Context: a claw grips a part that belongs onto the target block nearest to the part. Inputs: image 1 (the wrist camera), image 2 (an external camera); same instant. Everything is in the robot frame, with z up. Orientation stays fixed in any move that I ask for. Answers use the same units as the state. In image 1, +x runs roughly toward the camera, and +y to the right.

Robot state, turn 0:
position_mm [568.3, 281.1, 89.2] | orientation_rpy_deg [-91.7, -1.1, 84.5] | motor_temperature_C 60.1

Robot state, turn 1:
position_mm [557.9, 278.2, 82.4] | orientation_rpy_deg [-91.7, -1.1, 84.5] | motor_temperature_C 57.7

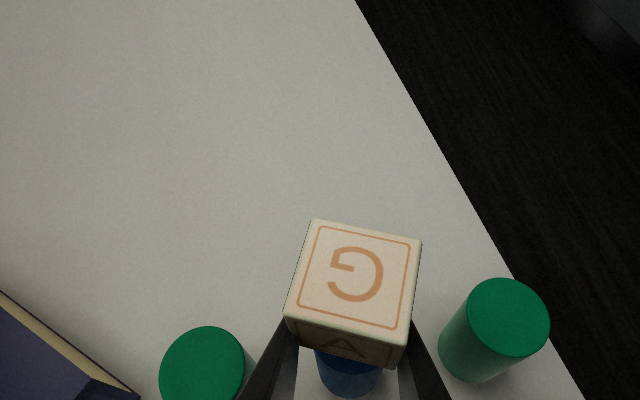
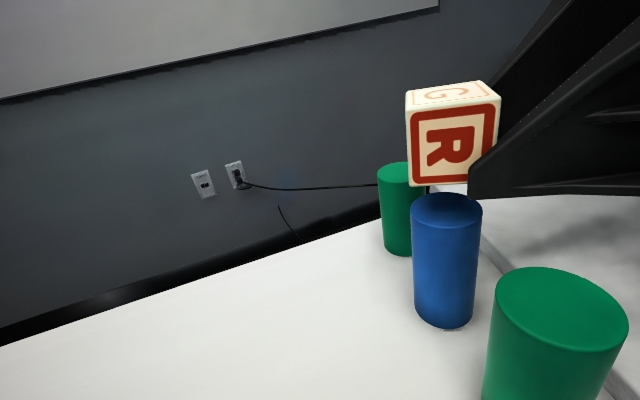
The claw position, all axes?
[557.9, 278.2, 82.4]
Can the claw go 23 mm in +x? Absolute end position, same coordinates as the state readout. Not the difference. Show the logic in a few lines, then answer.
Now at [557.9, 278.2, 82.4]
Move by [23.0, 0.0, 0.0]
x: 557.9 + 23.0 = 580.9
y: 278.2 + 0.0 = 278.2
z: 82.4 + 0.0 = 82.4
Answer: [580.9, 278.2, 82.4]
